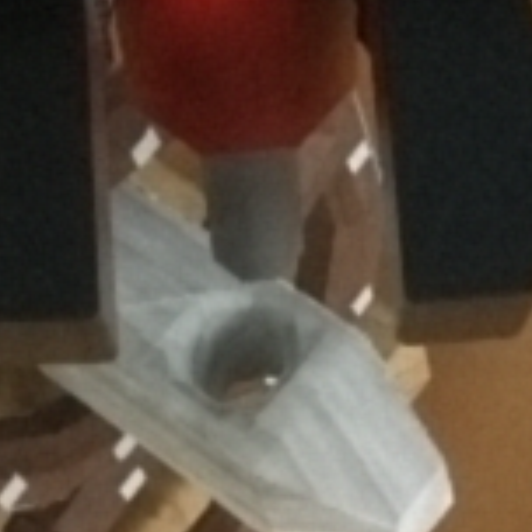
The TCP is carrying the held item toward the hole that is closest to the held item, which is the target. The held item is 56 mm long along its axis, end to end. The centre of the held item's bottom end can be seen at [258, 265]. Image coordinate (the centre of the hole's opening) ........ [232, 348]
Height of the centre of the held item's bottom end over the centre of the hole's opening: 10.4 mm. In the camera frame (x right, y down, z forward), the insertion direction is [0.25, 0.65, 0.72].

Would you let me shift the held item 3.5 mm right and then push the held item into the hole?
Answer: Not yet. That move goes the wrong way. Tilt the held item's upper end 5° left and 6° farther from the camera, pivoting on its bottom. Shift the held item 3.5 mm left. Then push it straight in.

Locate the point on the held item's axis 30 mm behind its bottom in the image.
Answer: [236, 30]

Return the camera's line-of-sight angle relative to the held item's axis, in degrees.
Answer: 26°

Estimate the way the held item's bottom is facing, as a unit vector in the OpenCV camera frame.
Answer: [0.14, 0.60, 0.79]

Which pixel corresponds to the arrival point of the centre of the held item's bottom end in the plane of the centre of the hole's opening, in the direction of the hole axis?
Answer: [281, 339]

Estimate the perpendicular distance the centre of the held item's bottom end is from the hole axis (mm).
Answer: 3.6 mm
